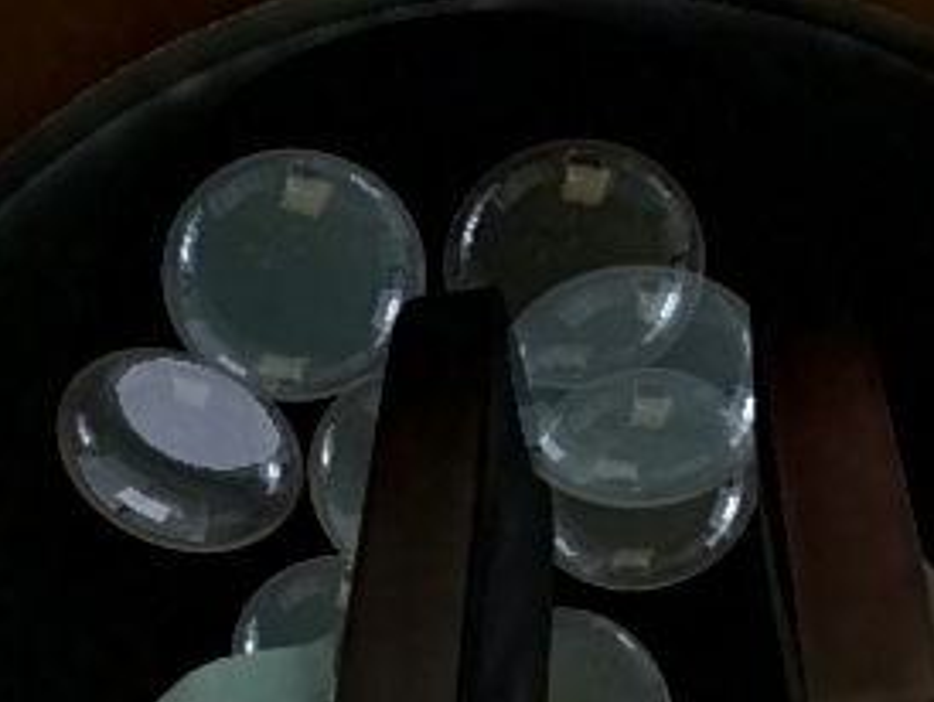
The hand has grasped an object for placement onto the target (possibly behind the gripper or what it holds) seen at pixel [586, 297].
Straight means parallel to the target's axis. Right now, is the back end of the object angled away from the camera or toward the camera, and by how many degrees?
Away from the camera, 12 degrees
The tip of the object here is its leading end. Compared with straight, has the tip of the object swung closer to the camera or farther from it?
closer
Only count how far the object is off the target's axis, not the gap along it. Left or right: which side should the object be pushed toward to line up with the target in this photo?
left
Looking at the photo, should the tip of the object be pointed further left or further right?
It should be pointed further left.
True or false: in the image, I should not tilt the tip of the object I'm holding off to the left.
False
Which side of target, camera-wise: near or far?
Far.
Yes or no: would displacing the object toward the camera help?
Yes
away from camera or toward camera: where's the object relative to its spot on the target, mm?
away from camera, 3 mm
